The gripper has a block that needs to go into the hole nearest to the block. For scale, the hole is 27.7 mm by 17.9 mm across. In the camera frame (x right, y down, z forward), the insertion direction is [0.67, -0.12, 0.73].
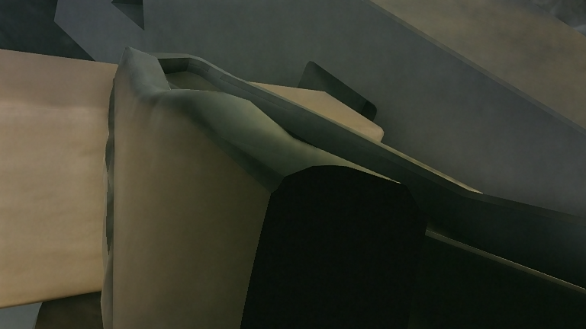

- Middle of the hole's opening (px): [314, 147]
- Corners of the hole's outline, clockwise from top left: [308, 58], [379, 108], [319, 233], [260, 179]
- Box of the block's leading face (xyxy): [273, 89, 388, 256]
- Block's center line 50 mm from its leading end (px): [63, 177]
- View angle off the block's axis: 38.9°
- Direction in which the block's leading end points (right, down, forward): [0.67, 0.00, 0.74]
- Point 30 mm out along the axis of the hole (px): [188, 167]
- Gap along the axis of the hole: 4.1 mm
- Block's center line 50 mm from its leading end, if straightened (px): [64, 227]
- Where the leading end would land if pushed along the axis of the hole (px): [340, 169]
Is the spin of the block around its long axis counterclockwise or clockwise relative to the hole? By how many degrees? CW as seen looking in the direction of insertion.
Counterclockwise, 4.4°
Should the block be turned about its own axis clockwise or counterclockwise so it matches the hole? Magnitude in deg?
Clockwise, 4.4°
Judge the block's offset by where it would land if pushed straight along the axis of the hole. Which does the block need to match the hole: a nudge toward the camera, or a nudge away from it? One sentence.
It needs a nudge away from the camera.
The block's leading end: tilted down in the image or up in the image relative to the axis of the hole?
Down
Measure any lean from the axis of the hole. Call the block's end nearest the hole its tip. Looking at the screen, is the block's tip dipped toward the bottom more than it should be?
Yes
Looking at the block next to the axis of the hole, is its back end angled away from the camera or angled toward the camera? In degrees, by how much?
Toward, 1.5°
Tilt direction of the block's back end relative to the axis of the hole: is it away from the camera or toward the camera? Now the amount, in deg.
Toward, 1.5°
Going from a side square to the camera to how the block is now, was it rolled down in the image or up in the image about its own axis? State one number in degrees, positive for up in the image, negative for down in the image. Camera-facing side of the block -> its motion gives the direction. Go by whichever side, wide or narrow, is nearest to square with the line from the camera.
-31.1
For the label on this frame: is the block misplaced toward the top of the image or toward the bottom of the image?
Bottom
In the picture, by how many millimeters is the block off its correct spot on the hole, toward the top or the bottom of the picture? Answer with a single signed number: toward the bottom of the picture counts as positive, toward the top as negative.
+5.0 mm
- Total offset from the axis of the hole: 7.3 mm
